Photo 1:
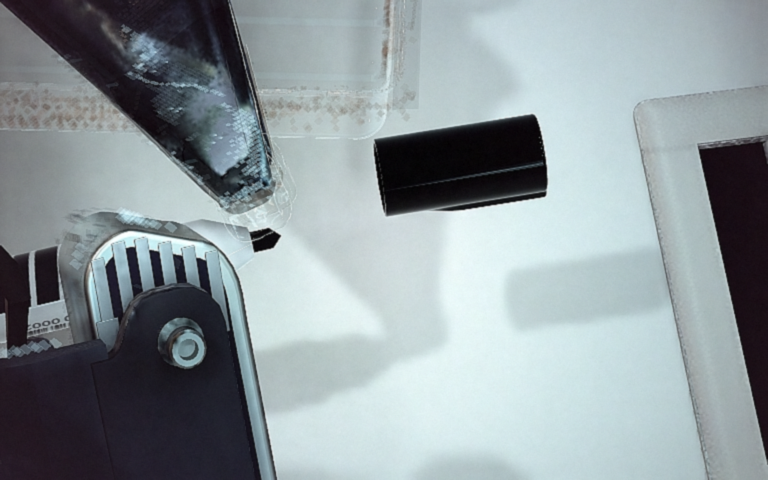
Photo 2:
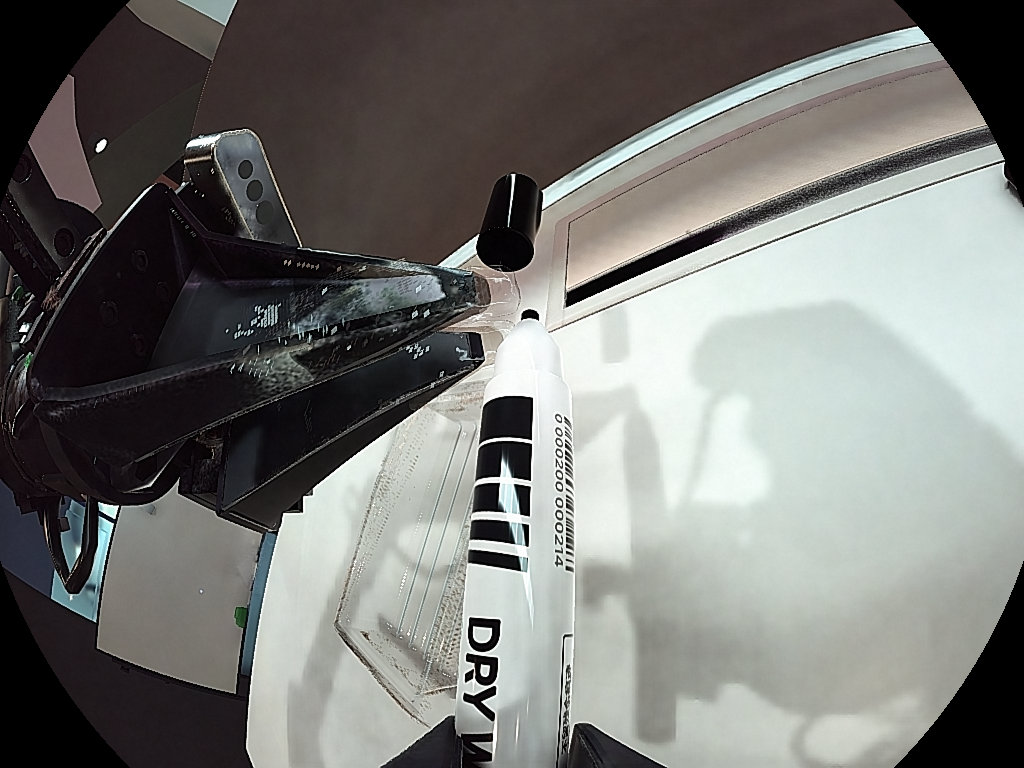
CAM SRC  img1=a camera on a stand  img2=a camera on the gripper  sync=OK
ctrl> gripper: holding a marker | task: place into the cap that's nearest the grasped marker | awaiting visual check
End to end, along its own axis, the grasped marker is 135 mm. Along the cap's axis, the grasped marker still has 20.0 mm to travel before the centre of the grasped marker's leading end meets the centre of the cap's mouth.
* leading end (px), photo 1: (281, 235)
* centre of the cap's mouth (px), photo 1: (379, 178)
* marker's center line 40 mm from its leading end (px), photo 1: (74, 283)
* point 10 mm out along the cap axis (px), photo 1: (327, 186)
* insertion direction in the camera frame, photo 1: [0.99, -0.16, 0.06]
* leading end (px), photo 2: (530, 309)
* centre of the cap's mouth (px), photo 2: (504, 250)
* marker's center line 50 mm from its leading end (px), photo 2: (521, 545)
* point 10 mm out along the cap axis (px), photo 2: (499, 276)
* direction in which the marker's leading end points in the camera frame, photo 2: [0.05, -0.80, 0.60]
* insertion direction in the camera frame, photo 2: [0.11, -0.85, 0.52]
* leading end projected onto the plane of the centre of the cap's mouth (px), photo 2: (536, 253)
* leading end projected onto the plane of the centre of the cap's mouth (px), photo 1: (385, 219)

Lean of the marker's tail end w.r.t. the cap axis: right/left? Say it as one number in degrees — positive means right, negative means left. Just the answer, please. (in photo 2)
3

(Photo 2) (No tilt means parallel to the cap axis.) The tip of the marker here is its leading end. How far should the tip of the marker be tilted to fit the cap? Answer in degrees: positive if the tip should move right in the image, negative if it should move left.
+3°

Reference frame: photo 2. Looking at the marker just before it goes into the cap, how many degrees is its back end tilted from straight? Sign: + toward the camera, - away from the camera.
+5°

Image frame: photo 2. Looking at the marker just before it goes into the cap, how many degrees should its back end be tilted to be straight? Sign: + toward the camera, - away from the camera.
-5°

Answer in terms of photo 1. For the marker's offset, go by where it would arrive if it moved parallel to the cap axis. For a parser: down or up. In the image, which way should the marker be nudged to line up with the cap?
up

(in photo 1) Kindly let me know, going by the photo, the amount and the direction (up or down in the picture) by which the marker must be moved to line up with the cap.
Up, 8 mm

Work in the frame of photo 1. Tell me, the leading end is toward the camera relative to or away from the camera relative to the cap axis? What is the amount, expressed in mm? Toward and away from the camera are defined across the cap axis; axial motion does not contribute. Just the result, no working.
away, 2 mm

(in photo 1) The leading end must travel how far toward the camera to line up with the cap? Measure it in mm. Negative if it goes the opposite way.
2
